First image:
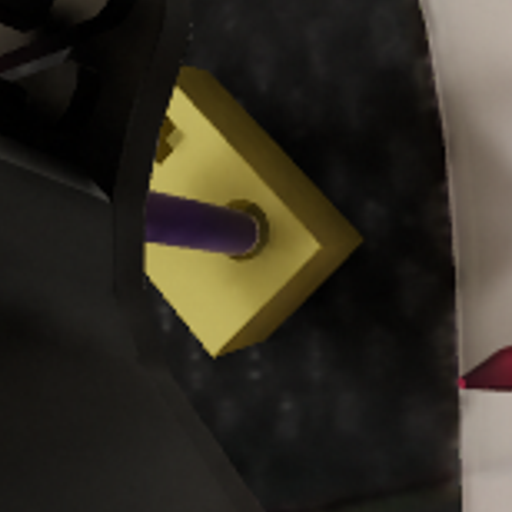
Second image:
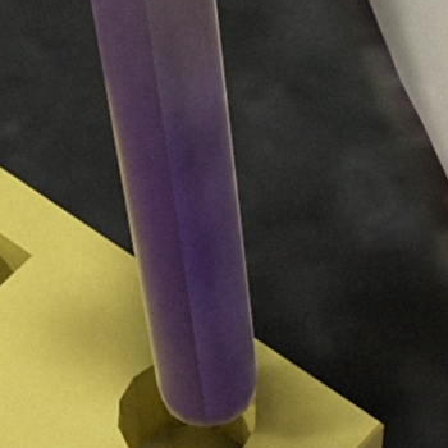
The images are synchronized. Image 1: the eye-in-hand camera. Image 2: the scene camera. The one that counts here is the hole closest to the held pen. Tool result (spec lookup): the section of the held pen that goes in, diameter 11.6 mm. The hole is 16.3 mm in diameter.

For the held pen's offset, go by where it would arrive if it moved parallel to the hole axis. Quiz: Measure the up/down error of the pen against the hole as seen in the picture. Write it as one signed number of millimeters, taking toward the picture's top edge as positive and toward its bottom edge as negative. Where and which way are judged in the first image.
-1 mm
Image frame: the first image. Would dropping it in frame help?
No
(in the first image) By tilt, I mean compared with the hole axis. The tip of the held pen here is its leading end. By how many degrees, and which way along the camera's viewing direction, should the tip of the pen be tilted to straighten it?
2° away from the camera
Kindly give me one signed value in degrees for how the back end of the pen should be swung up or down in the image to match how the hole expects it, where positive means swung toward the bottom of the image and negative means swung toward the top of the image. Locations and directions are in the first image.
+8°
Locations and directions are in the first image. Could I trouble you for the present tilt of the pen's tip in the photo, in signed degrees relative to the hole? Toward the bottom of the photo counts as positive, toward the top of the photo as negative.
+8°
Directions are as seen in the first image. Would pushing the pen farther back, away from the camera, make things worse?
No
